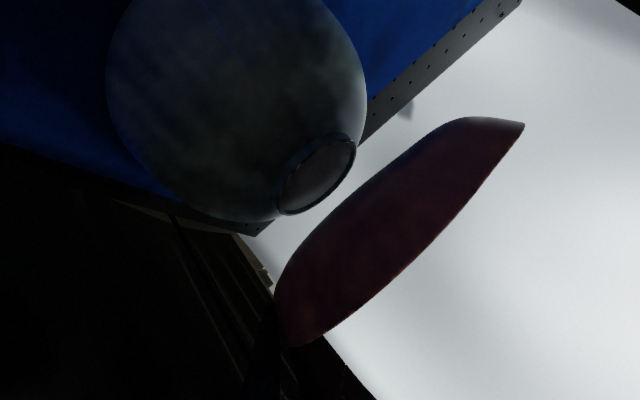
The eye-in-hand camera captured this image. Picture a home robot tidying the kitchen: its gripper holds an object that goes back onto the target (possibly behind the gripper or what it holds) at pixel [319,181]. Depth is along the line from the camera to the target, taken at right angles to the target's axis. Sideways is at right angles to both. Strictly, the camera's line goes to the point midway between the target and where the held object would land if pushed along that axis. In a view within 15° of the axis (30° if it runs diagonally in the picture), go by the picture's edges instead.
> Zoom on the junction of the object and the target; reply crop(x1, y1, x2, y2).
crop(210, 50, 490, 330)
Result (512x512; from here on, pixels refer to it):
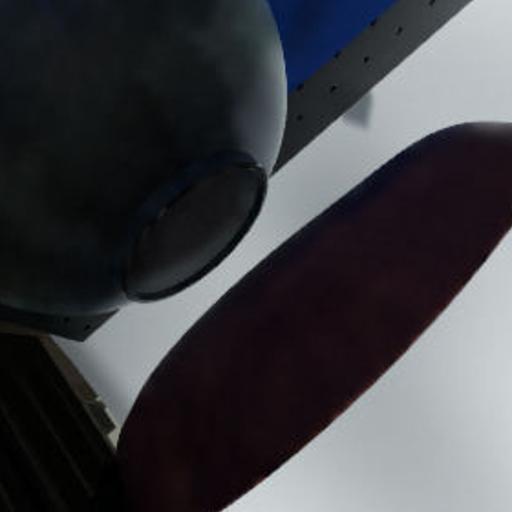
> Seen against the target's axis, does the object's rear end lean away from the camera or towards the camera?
Away
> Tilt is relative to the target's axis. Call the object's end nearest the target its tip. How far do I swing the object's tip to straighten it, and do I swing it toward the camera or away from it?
9°, away from the camera
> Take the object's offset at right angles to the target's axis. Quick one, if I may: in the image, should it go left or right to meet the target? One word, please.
left
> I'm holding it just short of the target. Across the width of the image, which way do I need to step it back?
To the left.
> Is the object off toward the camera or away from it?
away
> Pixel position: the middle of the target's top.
[199, 240]
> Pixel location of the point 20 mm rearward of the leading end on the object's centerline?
[309, 339]
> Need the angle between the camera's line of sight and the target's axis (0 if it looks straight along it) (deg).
66°
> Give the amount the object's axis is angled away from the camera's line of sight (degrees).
85°
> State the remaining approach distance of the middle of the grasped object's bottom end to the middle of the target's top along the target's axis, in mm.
23.4 mm
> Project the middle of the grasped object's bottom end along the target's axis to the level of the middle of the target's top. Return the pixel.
[211, 237]
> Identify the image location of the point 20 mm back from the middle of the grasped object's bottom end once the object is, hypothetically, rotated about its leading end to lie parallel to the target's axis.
[309, 339]
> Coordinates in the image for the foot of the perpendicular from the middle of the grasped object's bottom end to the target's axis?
[250, 294]
